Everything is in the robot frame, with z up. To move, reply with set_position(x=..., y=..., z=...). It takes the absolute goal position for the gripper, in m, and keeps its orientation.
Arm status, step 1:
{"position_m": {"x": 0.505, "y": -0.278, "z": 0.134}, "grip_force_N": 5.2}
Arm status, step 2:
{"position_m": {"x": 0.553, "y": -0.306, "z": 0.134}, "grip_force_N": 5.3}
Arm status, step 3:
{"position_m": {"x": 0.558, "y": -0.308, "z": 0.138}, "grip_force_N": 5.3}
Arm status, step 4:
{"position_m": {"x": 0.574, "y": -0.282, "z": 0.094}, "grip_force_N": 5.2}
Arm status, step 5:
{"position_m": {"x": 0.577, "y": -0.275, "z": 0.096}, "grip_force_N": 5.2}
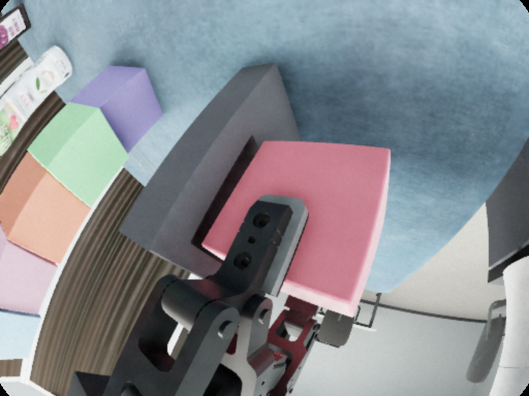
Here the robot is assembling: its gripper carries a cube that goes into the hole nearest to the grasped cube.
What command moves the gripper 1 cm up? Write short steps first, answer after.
Now at {"x": 0.577, "y": -0.275, "z": 0.096}
Move by {"x": 0.000, "y": 0.000, "z": 0.010}
x: 0.577 + 0.000 = 0.577
y: -0.275 + 0.000 = -0.275
z: 0.096 + 0.010 = 0.106
Answer: set_position(x=0.577, y=-0.275, z=0.106)
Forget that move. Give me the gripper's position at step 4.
{"x": 0.574, "y": -0.282, "z": 0.094}
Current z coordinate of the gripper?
0.096 m
